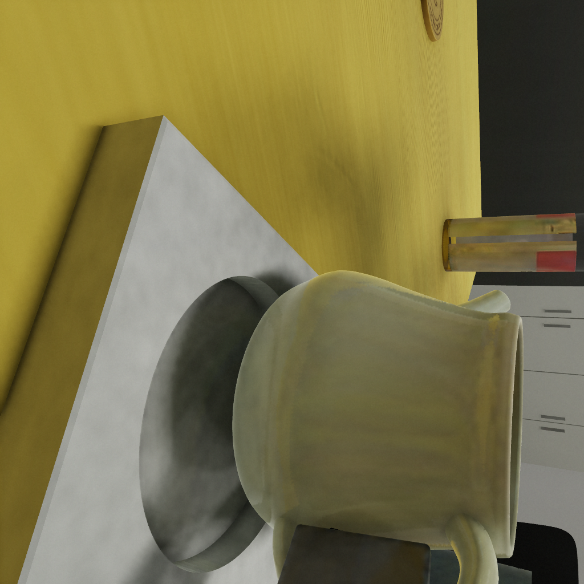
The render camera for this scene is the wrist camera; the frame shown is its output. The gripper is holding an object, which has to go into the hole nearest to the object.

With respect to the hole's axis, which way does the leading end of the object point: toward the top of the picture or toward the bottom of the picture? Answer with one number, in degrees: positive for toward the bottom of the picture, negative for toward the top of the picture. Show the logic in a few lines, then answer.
Leading end at [285, 397]
50 mm back along its center line: [437, 419]
If it were straight, that would be at [438, 417]
The difference has a component of 1.7 px toward the bottom of the picture
At about 3.54 px/mm, that's 1.7 / 3.54 = 0.5 mm
Its back end leans asin(0.5 / 50) = 1° that way, so its leading end points toward the top of the picture
So: -1
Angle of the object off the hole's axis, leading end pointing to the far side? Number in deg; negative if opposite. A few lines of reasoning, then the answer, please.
If it were straight, the object would be seen about 63° from end-on
It's seen about 62° from end-on
Its back end leans 63 - 62 = 1° to the near side, so its leading end points to the far side
So: 1
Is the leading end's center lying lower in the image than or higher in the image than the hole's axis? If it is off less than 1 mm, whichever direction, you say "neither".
higher
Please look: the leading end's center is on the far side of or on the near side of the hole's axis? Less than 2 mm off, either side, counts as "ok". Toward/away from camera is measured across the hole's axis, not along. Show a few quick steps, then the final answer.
Leading end at [285, 397], hole at [241, 415]
Gap along the axis ≈ 2.7 mm
Pushed straight in, it lands at [278, 396]
Its miss has a component of 33.1 px to the far side
Scale that way ≈ 1.53 px/mm
Offset = 33.1 / 1.53 = 21.6 mm
So: far side
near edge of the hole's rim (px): [144, 406]
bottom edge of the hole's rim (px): [216, 569]
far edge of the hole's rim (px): [299, 421]
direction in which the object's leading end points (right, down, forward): [-0.88, -0.02, 0.47]
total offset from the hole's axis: 22.9 mm
